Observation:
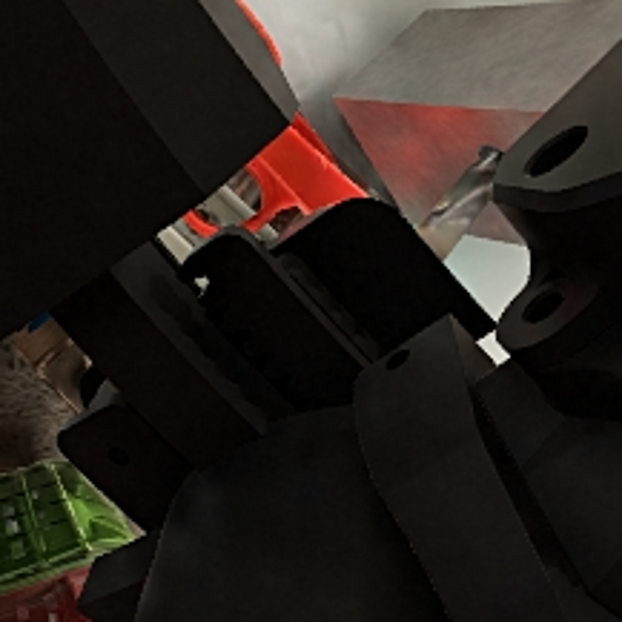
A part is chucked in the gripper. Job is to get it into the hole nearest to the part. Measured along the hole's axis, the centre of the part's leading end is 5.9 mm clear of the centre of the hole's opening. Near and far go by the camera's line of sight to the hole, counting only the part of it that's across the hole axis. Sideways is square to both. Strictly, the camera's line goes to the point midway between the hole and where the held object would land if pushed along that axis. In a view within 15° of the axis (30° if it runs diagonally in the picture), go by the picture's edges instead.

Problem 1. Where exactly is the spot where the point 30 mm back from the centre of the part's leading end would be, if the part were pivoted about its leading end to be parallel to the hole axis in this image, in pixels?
(432,236)

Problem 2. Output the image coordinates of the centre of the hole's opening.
(496,160)

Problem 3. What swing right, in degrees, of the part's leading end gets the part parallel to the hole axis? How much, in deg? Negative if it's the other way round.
2

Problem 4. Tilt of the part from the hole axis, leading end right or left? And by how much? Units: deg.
left, 2°

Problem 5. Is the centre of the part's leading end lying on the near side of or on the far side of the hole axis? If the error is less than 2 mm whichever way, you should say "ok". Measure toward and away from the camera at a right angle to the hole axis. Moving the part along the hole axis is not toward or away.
near side

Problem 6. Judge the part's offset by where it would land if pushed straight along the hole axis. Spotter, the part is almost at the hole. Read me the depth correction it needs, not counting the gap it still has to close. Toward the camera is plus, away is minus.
-9.9 mm

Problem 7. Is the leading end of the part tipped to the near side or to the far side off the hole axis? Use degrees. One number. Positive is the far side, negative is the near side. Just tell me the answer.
9

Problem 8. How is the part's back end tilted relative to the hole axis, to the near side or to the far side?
near side

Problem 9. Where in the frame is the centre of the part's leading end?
(496,160)

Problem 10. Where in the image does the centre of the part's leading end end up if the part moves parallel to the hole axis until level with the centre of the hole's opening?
(508,146)
